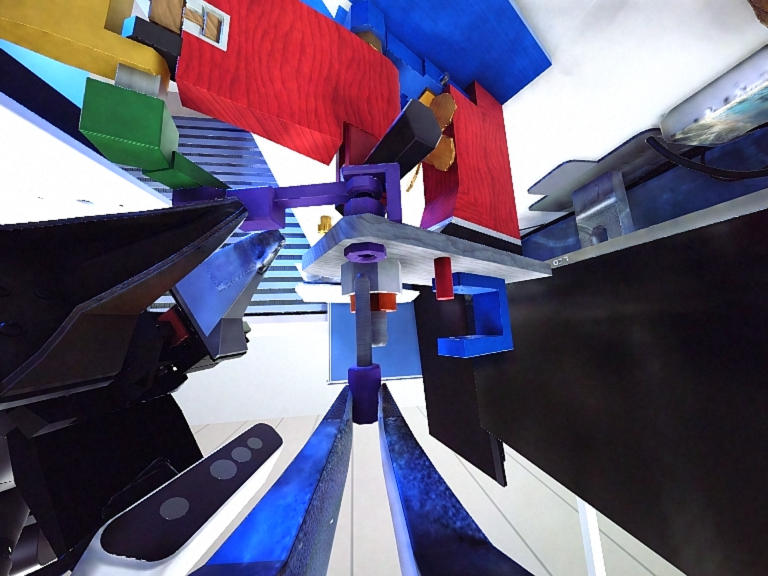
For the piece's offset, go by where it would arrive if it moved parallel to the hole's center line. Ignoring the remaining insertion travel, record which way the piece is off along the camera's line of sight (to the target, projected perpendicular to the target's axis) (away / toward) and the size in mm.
Away, 5 mm
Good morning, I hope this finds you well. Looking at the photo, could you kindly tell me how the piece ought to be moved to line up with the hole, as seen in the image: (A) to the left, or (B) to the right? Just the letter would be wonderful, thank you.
B
